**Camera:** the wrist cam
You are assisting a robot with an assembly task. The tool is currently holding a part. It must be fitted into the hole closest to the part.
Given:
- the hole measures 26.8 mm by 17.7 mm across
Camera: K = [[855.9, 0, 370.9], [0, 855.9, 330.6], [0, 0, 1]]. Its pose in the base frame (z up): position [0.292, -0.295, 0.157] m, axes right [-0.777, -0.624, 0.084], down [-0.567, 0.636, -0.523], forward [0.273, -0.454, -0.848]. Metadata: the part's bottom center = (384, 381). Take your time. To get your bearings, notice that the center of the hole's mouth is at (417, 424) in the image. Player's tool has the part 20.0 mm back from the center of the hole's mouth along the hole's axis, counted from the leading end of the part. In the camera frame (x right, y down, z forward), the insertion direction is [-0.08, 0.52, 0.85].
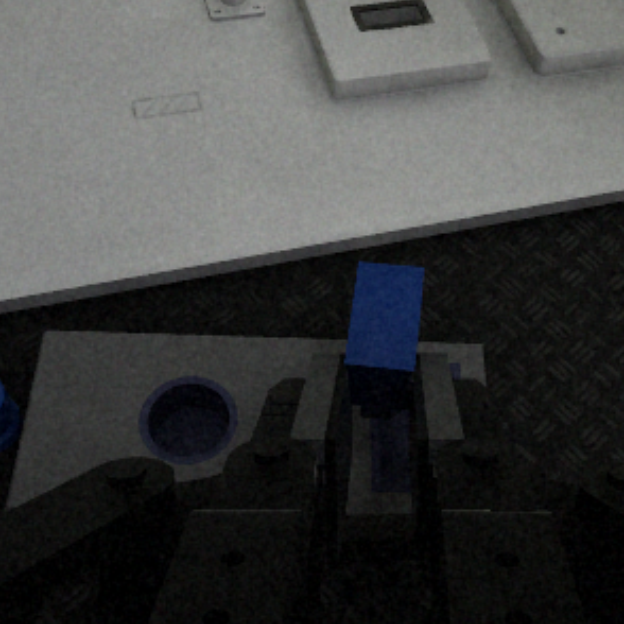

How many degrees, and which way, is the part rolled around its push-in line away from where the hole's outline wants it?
7° clockwise.

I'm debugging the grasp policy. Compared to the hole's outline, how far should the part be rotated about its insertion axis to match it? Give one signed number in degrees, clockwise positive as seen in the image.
-7°

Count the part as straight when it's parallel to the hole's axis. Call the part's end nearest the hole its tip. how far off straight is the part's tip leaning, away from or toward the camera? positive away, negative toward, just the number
+4°

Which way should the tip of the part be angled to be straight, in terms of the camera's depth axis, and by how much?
Toward the camera, 4°

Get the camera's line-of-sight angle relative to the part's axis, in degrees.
25°

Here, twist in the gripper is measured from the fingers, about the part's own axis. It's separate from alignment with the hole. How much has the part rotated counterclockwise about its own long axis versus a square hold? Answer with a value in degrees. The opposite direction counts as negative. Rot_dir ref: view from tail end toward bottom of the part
-6

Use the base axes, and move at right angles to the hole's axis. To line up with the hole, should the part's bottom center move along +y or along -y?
-y

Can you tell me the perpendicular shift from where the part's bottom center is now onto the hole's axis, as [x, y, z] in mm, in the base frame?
[-7.3, -5.9, 0.0]

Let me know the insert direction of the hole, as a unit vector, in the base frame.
[0.00, 0.00, -1.00]

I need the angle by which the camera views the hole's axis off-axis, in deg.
27°

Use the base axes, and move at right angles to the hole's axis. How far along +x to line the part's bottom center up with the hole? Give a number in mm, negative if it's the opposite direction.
-7

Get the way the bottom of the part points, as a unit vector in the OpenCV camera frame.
[0.01, 0.48, 0.88]

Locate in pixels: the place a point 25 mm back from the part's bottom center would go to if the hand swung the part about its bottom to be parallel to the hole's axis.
(398, 314)

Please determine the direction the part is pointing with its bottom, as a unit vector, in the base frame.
[-0.04, -0.10, -0.99]

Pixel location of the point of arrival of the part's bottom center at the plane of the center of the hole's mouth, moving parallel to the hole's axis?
(375, 423)

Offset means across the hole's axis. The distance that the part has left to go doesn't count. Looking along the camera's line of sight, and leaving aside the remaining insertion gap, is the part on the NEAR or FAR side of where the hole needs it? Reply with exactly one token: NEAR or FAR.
NEAR

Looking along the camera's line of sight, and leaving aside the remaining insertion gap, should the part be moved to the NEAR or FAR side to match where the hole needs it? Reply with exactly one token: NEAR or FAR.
FAR

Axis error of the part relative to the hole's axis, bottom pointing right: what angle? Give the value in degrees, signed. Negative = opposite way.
4

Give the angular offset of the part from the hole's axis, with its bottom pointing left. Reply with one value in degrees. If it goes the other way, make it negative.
-4

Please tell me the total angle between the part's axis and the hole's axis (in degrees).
6°
